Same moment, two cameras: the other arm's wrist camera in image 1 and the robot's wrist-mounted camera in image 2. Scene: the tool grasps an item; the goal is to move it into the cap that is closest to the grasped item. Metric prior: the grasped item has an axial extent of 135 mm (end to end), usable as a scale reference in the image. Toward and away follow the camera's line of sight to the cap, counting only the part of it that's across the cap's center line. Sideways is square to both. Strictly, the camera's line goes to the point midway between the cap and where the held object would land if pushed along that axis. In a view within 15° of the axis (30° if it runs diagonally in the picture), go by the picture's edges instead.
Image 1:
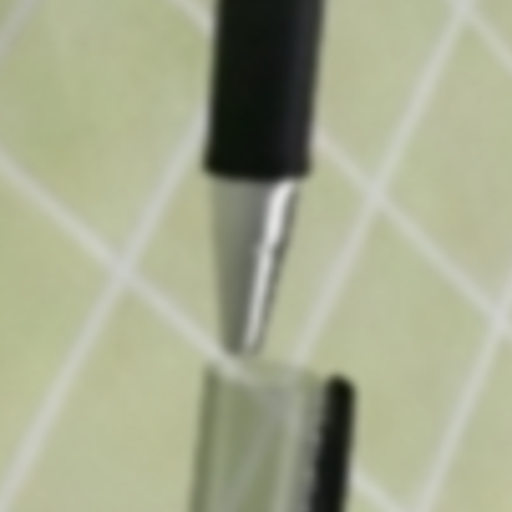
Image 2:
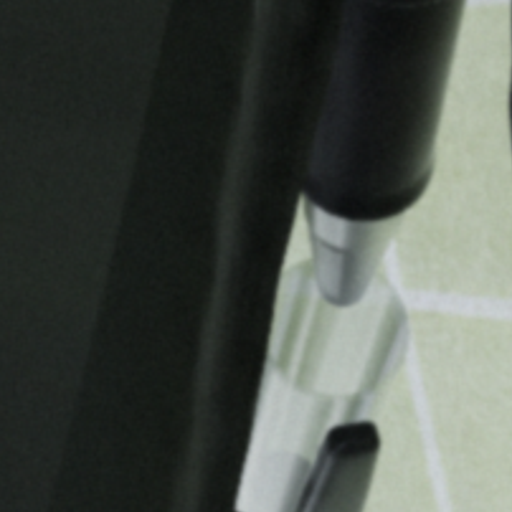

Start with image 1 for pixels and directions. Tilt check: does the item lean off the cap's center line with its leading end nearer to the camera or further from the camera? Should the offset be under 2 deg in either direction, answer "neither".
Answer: further
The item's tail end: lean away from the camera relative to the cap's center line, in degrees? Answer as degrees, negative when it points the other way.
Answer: -4
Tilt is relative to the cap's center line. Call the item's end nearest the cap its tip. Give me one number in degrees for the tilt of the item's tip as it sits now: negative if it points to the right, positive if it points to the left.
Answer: -2°
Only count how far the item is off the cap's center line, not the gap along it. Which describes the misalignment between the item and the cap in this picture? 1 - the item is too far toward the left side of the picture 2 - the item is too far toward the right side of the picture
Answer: 1
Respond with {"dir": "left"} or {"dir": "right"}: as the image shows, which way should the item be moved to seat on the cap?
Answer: {"dir": "right"}
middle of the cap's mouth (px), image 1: (263, 372)
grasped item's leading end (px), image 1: (239, 352)
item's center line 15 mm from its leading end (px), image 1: (255, 178)
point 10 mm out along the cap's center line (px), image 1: (278, 256)
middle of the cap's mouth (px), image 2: (334, 326)
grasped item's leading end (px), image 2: (341, 286)
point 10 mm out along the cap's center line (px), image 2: (356, 255)
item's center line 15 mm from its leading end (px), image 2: (360, 162)
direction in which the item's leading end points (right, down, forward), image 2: [-0.08, 0.67, 0.73]
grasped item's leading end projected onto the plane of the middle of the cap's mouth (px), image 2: (338, 296)
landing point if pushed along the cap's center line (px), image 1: (237, 369)
